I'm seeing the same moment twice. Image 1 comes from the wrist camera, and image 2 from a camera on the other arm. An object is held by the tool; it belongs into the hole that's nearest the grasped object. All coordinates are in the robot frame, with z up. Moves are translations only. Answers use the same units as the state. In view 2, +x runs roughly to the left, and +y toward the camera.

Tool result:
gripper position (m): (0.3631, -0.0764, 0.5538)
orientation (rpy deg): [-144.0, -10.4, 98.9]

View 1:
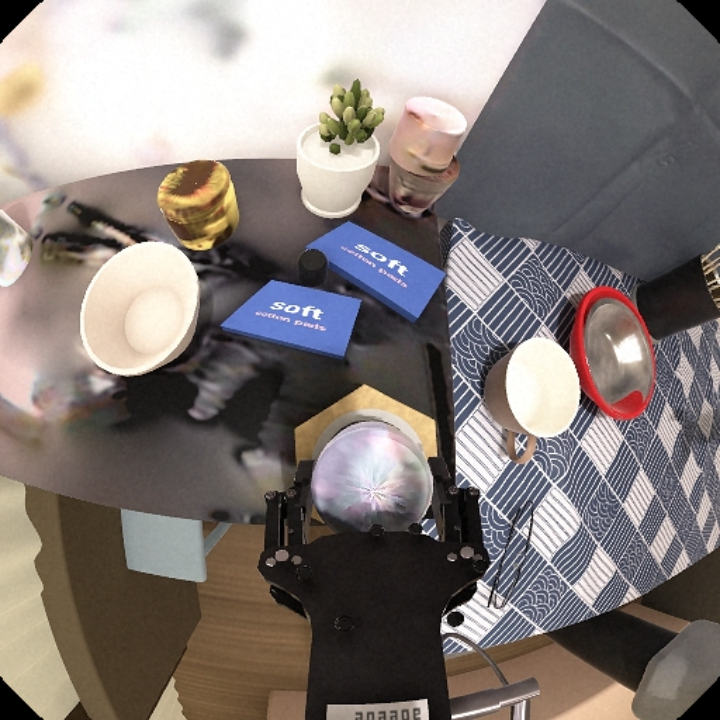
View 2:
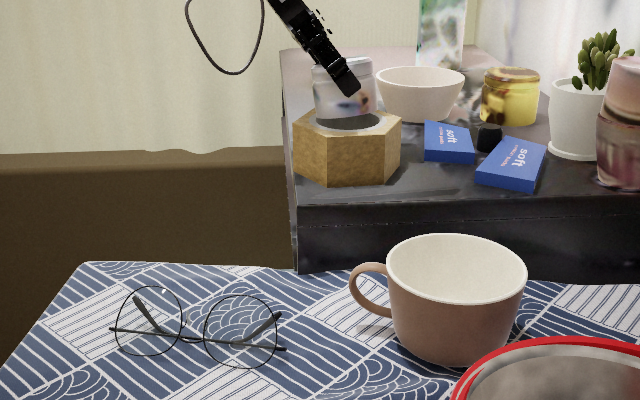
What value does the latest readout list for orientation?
[-144.0, -10.4, 98.9]
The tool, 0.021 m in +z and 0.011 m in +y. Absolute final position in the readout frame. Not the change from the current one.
(0.3631, -0.0654, 0.5748)
